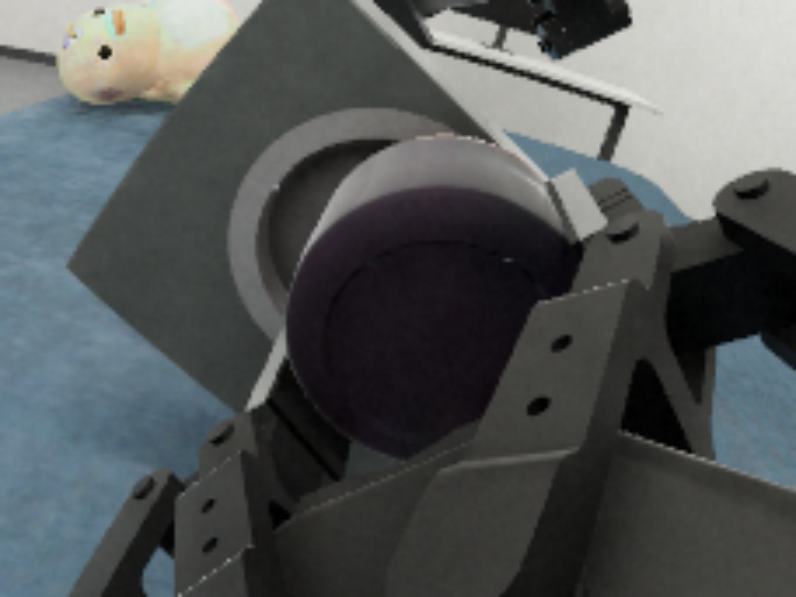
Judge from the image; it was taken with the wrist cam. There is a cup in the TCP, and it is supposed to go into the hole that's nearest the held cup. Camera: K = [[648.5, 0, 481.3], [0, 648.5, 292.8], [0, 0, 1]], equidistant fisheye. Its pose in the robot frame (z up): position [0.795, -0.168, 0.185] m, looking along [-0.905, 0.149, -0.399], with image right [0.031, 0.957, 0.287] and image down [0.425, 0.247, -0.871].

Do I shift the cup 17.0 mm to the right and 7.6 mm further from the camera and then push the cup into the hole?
No. That move goes the wrong way. Move the cup 17.0 mm to the left and 7.6 mm further from the camera. Then slide it straight in.
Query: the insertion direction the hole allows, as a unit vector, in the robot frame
[-1.00, 0.00, 0.00]
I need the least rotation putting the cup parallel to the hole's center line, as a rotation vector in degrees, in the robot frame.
[0, 0, 0]
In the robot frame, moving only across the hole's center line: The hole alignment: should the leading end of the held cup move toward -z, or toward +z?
-z
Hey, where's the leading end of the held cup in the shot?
[446, 257]
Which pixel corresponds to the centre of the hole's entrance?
[373, 258]
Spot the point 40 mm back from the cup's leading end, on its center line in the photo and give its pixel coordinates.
[442, 344]
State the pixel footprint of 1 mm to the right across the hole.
4.0
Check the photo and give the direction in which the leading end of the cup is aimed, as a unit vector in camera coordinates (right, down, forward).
[-0.03, -0.43, 0.90]
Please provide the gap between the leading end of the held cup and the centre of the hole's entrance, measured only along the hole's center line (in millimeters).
9.4 mm
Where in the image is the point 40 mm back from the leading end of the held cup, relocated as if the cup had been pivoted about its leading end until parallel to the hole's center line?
[442, 342]
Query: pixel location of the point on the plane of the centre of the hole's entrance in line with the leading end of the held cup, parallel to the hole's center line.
[446, 242]
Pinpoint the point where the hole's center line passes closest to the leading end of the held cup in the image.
[369, 273]
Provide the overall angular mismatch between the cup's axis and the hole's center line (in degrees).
0 deg
